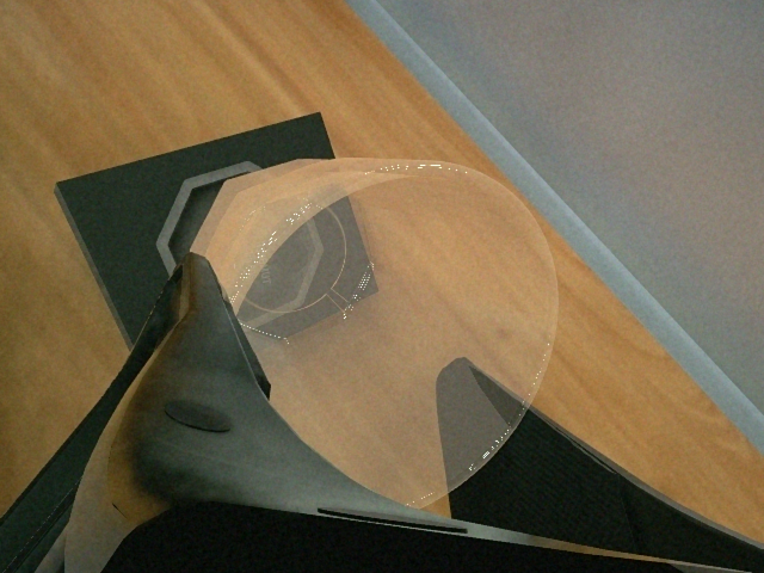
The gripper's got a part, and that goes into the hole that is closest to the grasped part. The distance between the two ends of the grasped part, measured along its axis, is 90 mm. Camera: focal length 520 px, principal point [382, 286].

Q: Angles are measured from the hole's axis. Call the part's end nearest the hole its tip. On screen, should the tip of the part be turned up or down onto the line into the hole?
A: down
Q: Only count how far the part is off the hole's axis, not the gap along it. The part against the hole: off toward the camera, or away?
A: toward the camera
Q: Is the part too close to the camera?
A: Yes.
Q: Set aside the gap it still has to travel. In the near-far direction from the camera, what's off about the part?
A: It's too near the camera.
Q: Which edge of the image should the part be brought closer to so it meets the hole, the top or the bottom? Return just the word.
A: top
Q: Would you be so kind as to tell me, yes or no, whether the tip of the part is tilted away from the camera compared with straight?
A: Yes
